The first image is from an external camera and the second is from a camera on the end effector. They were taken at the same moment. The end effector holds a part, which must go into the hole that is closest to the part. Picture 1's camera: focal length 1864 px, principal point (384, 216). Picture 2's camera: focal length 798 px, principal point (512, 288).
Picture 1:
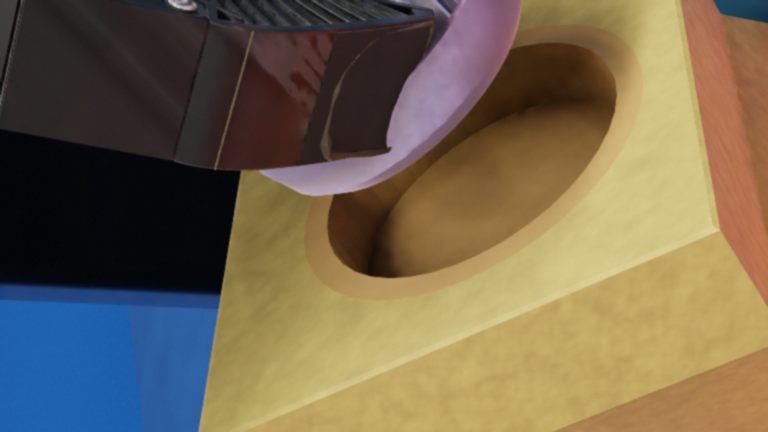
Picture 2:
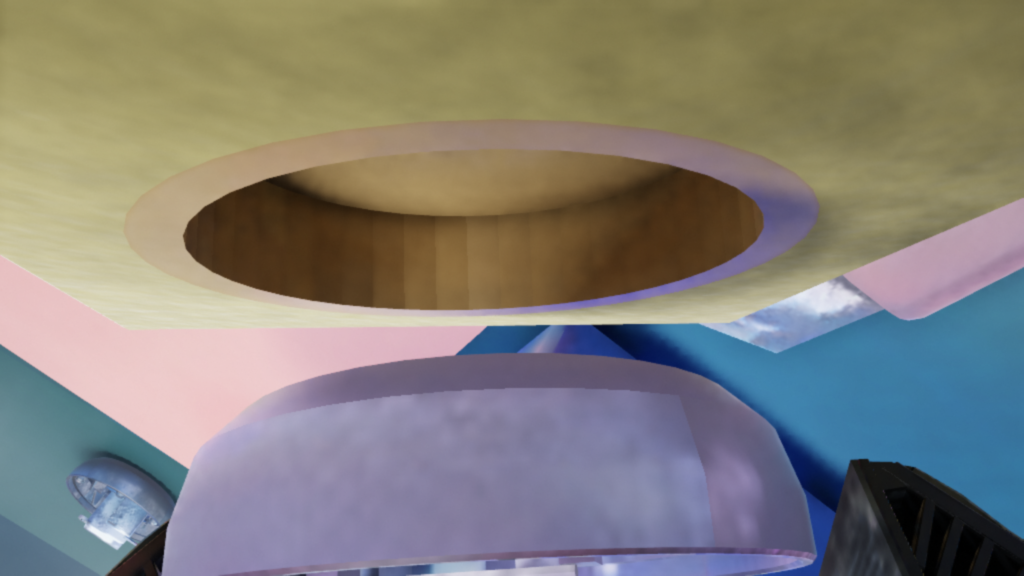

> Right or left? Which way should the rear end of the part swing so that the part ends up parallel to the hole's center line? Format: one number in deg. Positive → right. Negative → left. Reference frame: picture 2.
0
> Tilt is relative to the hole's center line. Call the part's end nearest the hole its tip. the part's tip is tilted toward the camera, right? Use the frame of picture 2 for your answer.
no
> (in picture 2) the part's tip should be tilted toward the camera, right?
yes
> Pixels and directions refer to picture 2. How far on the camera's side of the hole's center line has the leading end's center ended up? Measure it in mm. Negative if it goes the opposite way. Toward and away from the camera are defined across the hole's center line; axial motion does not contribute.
0.7
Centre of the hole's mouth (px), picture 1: (467, 155)
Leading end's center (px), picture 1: (411, 81)
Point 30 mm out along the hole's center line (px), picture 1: (389, 43)
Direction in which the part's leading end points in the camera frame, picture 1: [0.66, 0.60, 0.46]
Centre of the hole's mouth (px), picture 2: (478, 256)
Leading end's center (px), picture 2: (488, 429)
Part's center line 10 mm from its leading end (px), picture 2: (491, 521)
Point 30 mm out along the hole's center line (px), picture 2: (487, 518)
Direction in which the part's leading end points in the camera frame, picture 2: [-0.05, -0.92, 0.39]
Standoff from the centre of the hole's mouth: 20.3 mm
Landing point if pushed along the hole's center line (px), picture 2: (482, 254)
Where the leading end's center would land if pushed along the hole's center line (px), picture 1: (464, 156)
